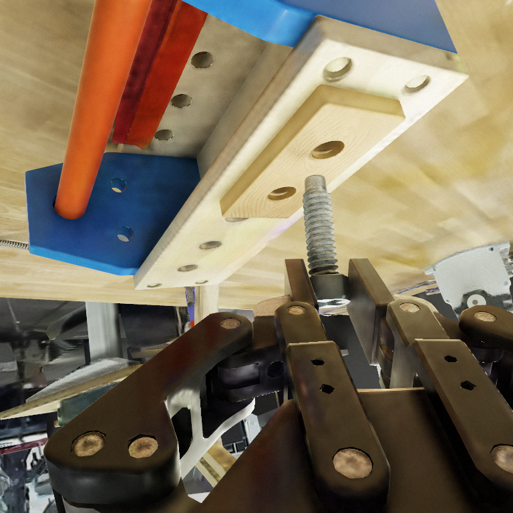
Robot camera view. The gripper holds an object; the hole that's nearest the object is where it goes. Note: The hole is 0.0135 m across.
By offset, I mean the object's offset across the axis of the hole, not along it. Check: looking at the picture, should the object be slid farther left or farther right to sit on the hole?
Farther right

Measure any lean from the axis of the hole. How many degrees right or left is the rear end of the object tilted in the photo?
9° left.

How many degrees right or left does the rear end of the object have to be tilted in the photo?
9° right.
